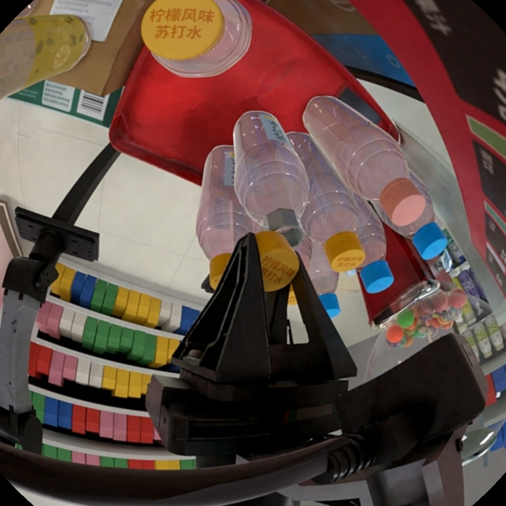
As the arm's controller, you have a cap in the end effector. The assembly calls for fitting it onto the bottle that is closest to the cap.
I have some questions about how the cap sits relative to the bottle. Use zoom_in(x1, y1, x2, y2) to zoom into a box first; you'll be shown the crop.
zoom_in(170, 180, 330, 340)
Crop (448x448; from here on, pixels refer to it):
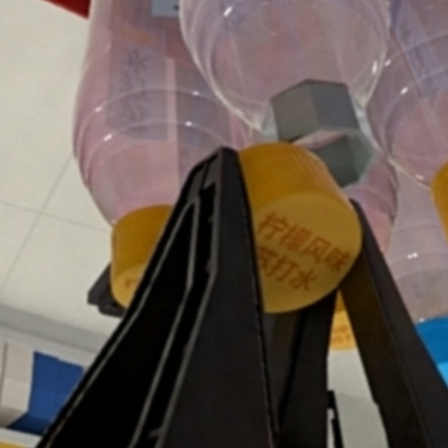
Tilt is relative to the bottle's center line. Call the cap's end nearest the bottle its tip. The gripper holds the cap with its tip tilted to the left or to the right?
The tip is tilted to the left.
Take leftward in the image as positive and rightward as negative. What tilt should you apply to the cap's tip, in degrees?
-13°
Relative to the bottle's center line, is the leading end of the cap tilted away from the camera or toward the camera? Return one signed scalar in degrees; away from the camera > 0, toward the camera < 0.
15
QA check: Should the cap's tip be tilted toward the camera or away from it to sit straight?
The tip should be tilted 15° toward the camera.
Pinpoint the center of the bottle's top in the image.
[323, 164]
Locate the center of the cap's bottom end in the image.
[265, 205]
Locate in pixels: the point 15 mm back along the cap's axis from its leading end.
[287, 246]
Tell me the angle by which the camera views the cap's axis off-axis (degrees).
38°
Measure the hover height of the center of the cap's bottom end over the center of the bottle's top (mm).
10.6 mm
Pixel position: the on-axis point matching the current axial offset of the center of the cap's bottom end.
[332, 199]
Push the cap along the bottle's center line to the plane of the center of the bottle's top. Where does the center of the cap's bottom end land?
[259, 169]
